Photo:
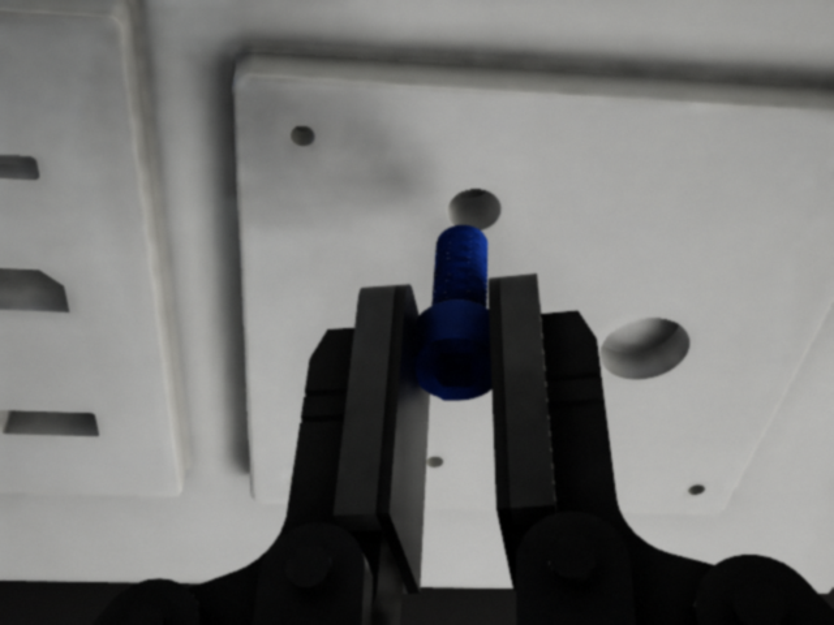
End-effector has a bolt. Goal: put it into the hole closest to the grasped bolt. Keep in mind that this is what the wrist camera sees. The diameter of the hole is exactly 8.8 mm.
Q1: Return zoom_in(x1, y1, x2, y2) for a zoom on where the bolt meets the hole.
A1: zoom_in(270, 80, 600, 410)
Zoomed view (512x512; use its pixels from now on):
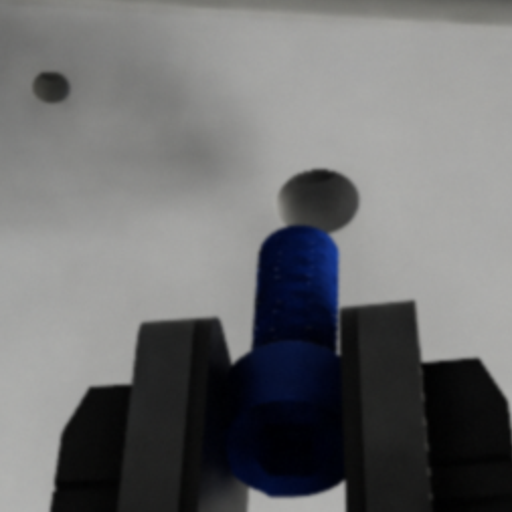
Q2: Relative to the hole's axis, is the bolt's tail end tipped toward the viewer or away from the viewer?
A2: toward
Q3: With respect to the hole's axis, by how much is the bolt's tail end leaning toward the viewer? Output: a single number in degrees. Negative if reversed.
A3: 2
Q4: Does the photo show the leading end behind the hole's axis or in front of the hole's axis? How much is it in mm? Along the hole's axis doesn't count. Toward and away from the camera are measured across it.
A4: in front, 2.1 mm
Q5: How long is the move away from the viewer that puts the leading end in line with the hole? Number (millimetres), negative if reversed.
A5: 2.1
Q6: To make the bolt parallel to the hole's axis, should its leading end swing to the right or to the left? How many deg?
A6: left, 5°
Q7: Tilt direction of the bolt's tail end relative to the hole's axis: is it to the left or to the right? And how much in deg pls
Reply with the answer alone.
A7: left, 5°
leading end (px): (298, 255)
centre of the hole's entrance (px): (317, 203)
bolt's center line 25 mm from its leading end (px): (291, 425)
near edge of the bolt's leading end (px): (294, 223)
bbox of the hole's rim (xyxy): [276, 171, 357, 234]
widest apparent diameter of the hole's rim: 82 px
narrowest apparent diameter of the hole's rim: 63 px
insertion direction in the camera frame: [-0.03, -0.70, 0.72]
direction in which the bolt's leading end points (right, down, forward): [0.06, -0.67, 0.74]
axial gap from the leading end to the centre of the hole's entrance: 10.7 mm
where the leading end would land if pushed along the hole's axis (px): (291, 191)
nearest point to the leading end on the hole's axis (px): (325, 267)
